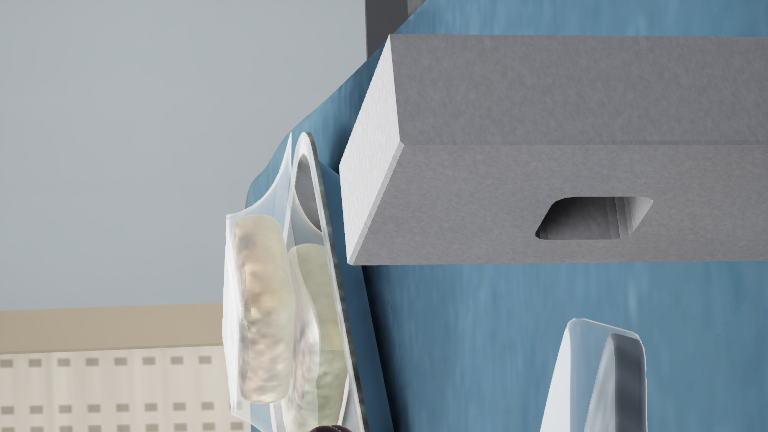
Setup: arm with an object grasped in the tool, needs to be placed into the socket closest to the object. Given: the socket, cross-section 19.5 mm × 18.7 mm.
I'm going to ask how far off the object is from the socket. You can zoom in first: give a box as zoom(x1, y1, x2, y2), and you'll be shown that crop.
zoom(388, 52, 768, 432)
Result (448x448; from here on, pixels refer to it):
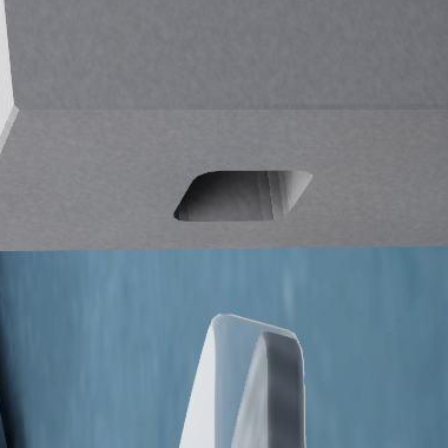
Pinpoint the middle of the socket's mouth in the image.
(241, 196)
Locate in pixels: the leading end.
(255, 320)
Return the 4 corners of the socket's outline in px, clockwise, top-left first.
(198, 170), (317, 170), (283, 220), (168, 221)
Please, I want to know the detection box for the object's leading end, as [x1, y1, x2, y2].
[214, 306, 296, 334]
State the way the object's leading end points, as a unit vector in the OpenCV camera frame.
[0.16, -0.87, 0.46]
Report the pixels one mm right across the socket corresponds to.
6.5
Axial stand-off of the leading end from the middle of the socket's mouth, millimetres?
20.4 mm
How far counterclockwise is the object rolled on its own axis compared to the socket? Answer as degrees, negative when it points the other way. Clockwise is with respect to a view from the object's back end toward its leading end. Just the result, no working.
-6
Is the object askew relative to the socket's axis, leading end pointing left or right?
Right
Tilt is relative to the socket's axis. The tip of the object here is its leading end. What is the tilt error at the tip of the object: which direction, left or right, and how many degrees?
Right, 13°
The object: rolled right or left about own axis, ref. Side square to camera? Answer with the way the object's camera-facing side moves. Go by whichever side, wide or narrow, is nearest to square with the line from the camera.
Right
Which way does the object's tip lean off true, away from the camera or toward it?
Away
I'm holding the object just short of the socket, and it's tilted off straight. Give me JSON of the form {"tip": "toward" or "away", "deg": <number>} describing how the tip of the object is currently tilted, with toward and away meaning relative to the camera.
{"tip": "away", "deg": 6}
